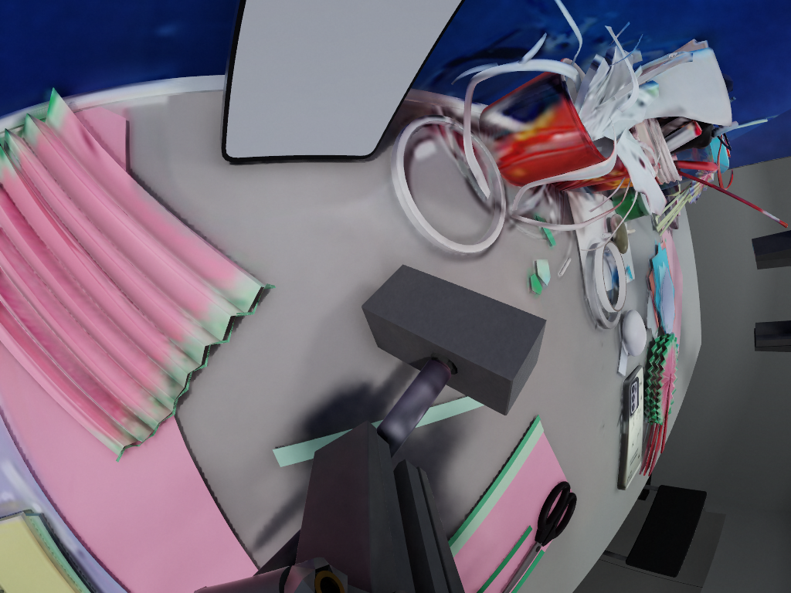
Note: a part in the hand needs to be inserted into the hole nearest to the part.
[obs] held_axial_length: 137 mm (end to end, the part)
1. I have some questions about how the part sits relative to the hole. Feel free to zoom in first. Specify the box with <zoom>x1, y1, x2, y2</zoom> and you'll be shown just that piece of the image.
<zoom>360, 320, 470, 430</zoom>
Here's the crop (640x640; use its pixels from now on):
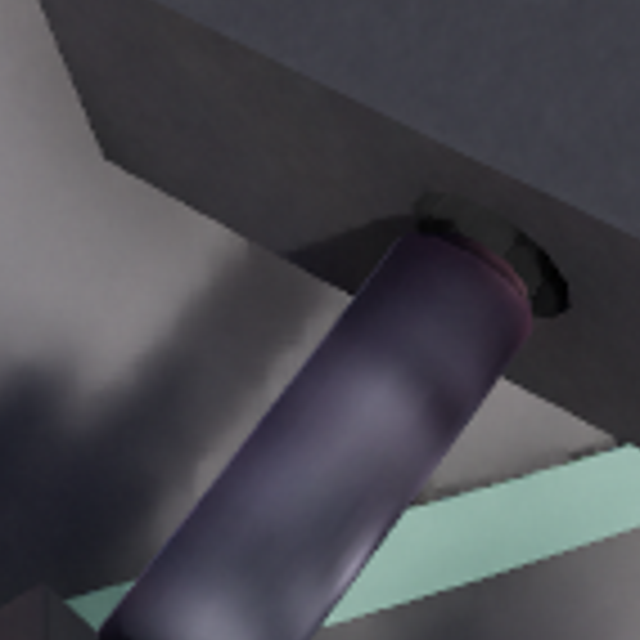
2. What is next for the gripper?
It's lined up and straight, so slide it straight in.
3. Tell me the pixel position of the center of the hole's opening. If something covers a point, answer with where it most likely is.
[490, 255]
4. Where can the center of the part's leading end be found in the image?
[479, 268]
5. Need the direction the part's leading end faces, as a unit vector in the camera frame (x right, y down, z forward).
[0.60, -0.65, 0.47]
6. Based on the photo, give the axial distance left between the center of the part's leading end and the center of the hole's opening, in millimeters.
1
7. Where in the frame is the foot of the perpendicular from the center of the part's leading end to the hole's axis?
[481, 268]
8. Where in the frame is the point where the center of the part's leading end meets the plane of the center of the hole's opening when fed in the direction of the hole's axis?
[488, 255]
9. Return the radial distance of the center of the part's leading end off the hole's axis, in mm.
0
